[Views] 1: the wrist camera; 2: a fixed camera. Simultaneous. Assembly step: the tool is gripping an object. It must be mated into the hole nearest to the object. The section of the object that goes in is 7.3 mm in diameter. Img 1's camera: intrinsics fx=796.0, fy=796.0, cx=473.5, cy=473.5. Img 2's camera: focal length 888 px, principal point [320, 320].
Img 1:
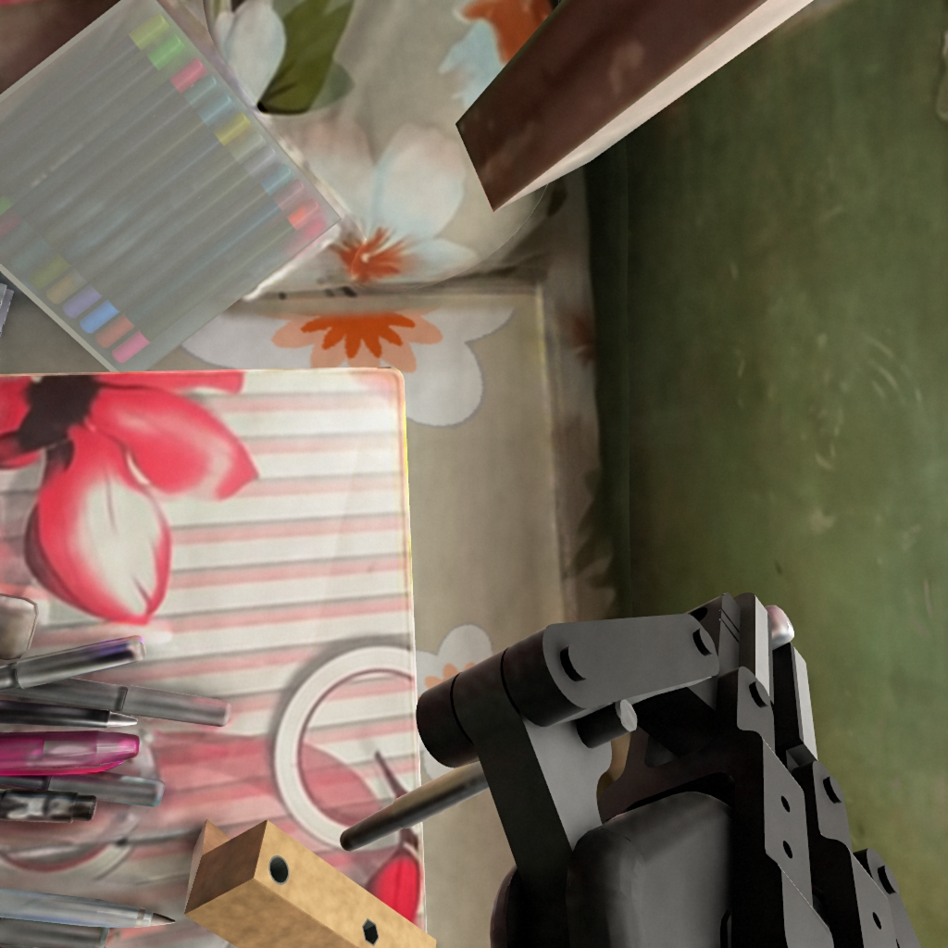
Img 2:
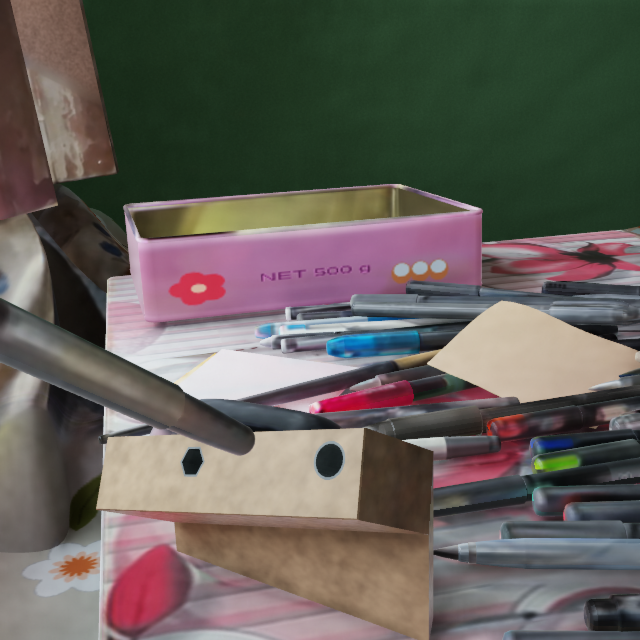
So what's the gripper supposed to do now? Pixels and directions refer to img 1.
Swing the object's rear end 7° away from the camera, pivoting on its leading end. Move the object 1.9 mm up in the image and 2.6 mm toward the camera. Then guide it straight in.
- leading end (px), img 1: [345, 842]
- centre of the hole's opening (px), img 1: [279, 869]
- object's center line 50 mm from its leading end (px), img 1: [461, 783]
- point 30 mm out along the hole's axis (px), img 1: [347, 833]
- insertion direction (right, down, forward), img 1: [-0.80, 0.53, 0.30]
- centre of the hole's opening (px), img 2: [329, 460]
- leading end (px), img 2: [245, 442]
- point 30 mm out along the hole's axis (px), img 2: [245, 436]
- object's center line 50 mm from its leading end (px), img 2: [74, 364]
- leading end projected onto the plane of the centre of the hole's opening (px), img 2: [318, 462]
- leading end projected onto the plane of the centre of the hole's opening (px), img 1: [286, 873]
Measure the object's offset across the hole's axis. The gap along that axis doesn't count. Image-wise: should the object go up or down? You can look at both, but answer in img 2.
Up
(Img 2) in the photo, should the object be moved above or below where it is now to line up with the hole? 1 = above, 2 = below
1
